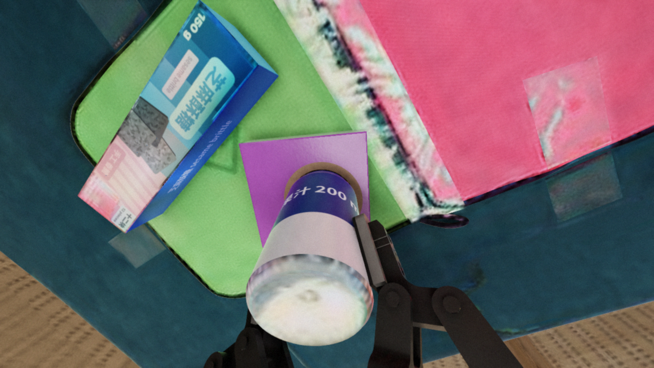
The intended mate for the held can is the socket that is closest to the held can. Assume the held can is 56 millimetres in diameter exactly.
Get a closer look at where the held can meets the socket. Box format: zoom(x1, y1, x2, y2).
zoom(200, 130, 430, 360)
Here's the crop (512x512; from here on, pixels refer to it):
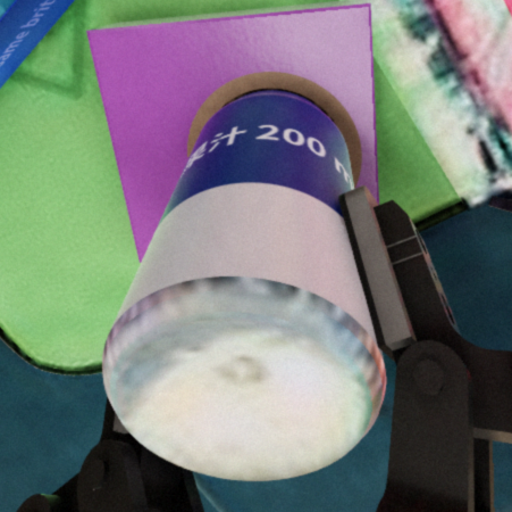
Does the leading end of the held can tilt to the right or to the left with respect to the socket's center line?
left
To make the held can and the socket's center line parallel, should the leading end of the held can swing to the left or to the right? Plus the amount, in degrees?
right, 5°
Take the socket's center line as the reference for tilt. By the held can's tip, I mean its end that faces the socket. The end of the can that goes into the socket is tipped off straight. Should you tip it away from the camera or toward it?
away
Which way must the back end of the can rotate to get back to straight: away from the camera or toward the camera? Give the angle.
Toward the camera, 6°
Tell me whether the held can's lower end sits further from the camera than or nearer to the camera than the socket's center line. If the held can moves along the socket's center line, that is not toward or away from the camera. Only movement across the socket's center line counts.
nearer
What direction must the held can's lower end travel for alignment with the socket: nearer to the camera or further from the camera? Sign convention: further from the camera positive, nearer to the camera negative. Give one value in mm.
7.8
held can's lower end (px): (273, 149)
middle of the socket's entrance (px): (273, 158)
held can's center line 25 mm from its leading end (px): (268, 186)
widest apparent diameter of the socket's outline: 143 px
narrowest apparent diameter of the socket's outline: 131 px
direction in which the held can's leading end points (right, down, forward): [0.05, -0.43, 0.90]
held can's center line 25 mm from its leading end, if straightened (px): (264, 177)
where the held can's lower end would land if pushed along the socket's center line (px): (276, 140)
